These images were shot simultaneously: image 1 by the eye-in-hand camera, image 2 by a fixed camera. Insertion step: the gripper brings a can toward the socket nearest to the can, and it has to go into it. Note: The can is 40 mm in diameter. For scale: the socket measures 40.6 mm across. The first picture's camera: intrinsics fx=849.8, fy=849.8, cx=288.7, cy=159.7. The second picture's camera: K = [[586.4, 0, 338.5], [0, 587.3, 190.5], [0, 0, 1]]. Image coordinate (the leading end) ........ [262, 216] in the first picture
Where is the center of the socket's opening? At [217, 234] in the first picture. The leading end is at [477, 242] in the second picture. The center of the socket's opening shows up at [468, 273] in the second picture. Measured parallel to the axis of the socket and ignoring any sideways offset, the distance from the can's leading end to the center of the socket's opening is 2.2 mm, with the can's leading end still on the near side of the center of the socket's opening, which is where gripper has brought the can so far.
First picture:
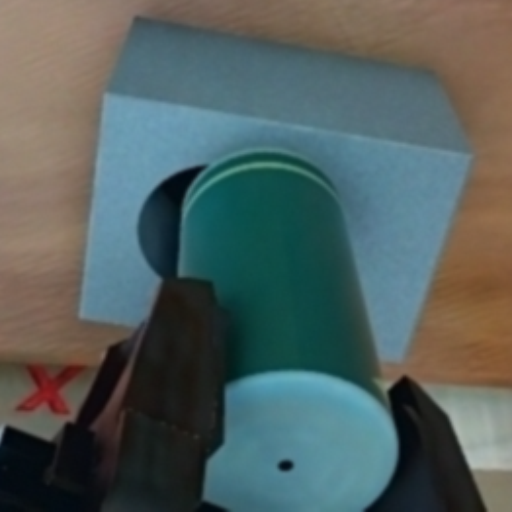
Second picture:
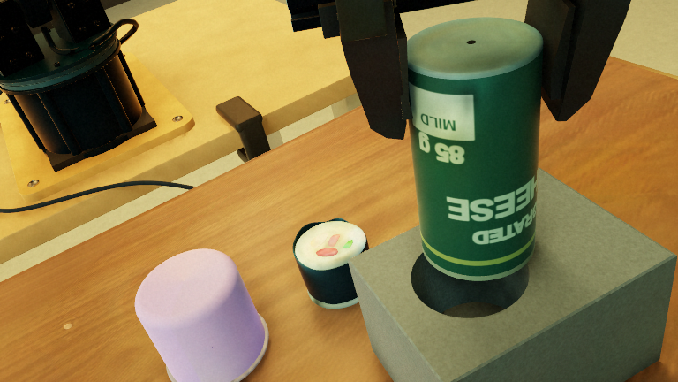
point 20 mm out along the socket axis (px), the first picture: [213, 281]
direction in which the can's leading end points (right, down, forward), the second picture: [0.16, 0.80, 0.58]
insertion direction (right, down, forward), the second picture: [0.21, 0.79, 0.58]
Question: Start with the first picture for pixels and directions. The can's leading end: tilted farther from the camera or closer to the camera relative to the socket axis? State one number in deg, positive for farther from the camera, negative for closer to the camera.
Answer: -1.2
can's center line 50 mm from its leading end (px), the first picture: [274, 354]
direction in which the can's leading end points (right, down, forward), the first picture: [-0.07, -0.49, 0.87]
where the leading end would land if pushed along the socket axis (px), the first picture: [262, 211]
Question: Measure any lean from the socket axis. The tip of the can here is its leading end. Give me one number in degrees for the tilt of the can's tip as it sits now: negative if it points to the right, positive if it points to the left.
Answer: +2.5°
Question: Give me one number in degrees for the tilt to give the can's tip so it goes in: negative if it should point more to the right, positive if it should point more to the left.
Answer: -2.5°
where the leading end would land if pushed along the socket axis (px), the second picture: [477, 247]
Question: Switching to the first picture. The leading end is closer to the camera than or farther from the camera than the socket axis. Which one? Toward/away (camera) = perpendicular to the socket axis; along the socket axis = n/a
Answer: closer
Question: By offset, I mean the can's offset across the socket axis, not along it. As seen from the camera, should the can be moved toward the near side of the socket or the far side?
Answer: far
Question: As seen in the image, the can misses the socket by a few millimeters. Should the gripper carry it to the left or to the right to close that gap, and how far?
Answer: To the left, 11 mm
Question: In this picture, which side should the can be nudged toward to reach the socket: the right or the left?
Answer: It should be nudged toward the left.
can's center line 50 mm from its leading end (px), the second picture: [472, 124]
